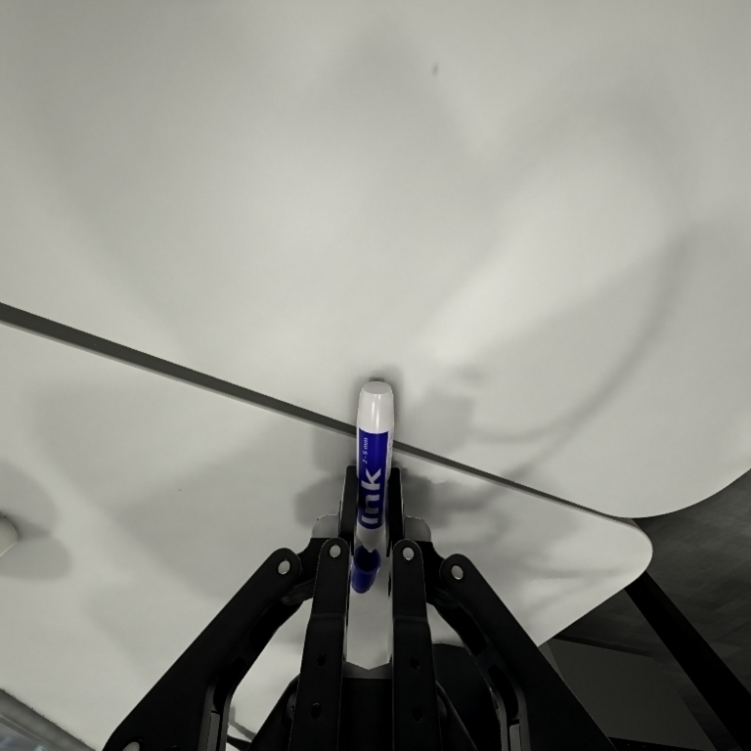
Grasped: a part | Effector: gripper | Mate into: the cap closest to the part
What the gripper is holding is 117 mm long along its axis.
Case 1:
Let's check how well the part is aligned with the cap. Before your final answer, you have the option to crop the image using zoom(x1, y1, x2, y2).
zoom(320, 500, 420, 600)
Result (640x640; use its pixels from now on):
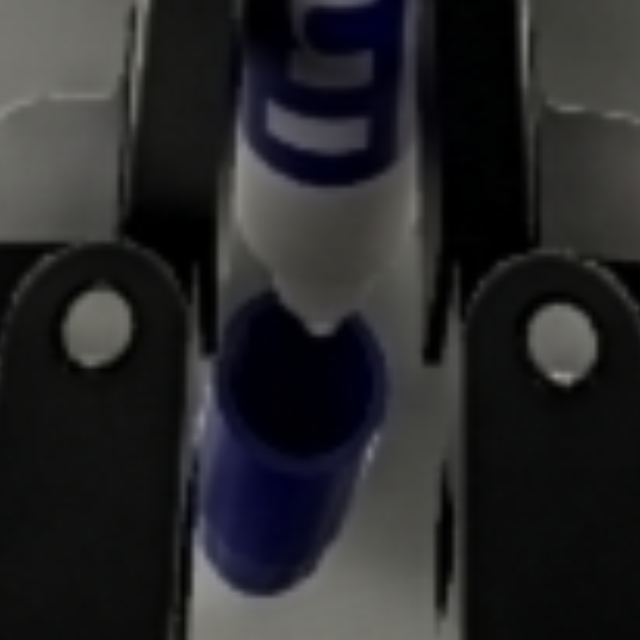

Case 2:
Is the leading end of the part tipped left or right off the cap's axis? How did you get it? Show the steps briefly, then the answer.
Leading end at (321, 314)
30 mm back along its center line: (330, 114)
If it were straight, that would be at (376, 115)
The difference has a component of 45.3 px left
At about 10.92 px/mm, that's 45.3 / 10.92 = 4.1 mm
Its tail end leans asin(4.1 / 30) = 8° that way, so its leading end points right
Answer: Right

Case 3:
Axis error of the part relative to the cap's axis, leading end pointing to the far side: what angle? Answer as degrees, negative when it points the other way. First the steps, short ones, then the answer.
Leading end at (321, 314)
30 mm back along its center line: (330, 114)
If it were straight, that would be at (376, 115)
The difference has a component of 12.8 px to the near side
At about 9.64 px/mm, that's 12.8 / 9.64 = 1.3 mm
Its tail end leans asin(1.3 / 30) = 2° that way, so its leading end points to the far side
Answer: +2

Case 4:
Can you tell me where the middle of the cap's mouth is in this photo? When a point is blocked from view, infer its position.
(301, 375)

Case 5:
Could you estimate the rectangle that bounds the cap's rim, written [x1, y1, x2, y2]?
[230, 301, 371, 456]

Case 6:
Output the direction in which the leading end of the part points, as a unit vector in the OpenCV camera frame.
[-0.04, 0.90, 0.42]

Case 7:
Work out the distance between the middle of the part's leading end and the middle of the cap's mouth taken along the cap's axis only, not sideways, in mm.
10.5 mm

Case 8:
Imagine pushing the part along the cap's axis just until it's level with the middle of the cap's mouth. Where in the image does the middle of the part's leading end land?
(303, 376)
